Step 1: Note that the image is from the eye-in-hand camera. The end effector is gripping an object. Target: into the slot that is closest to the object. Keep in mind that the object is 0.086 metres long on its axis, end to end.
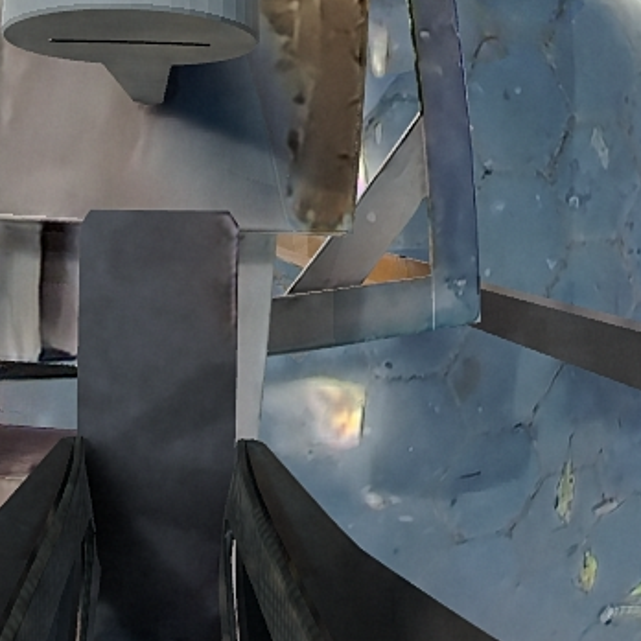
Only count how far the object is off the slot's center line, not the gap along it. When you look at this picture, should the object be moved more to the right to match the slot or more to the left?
left

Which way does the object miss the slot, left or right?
right

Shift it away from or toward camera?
Away

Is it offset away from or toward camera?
Toward
